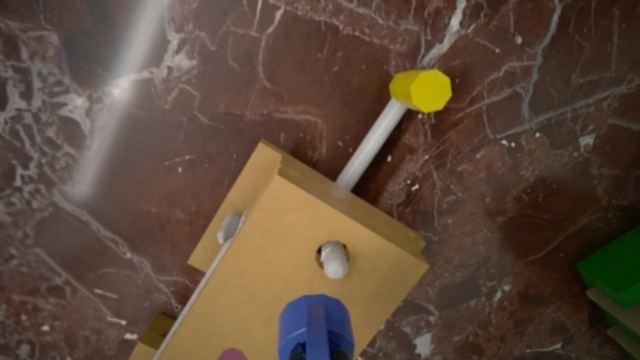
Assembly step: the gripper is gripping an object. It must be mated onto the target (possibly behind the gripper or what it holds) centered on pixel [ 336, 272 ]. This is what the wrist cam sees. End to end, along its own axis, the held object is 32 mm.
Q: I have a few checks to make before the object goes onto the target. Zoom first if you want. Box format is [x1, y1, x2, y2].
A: [230, 210, 380, 360]
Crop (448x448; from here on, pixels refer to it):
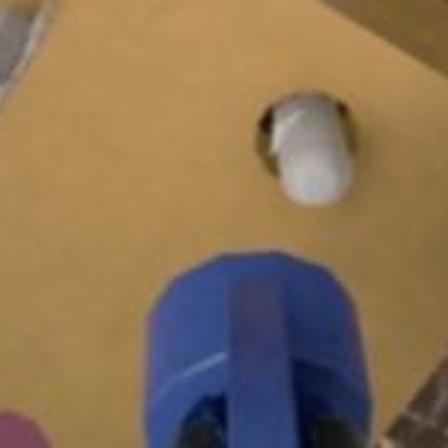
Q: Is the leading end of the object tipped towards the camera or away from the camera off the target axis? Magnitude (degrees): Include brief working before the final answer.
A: Leading end at (252, 324)
10 mm back along its center line: (257, 410)
If it were straight, that would be at (256, 393)
The difference has a component of 18.3 px away from the camera
At about 8.92 px/mm, that's 18.3 / 8.92 = 2.1 mm
Its tail end leans asin(2.1 / 10) = 12° that way, so its leading end points towards the camera
Answer: 12 degrees towards
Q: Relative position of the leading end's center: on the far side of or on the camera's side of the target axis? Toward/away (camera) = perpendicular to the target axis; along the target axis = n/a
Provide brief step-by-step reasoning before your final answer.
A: Leading end at (252, 324), target at (318, 186)
Gap along the axis ≈ 27.5 mm
Pushed straight on, it lands at (245, 184)
Its miss has a component of 10.7 px towards the camera
Scale that way ≈ 7.01 px/mm
Offset = 10.7 / 7.01 = 1.5 mm
Answer: Camera's side
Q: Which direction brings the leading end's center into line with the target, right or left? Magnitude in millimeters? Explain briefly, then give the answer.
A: Leading end at (252, 324), target at (318, 186)
Gap along the axis ≈ 27.5 mm
Pushed straight on, it lands at (245, 184)
Its miss has a component of 72.8 px left
Scale that way ≈ 7.88 px/mm
Offset = 72.8 / 7.88 = 9.2 mm
Answer: 9.2 mm right
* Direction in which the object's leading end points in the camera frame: [-0.06, -0.47, 0.88]
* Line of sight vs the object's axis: 49 degrees
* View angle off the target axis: 31 degrees
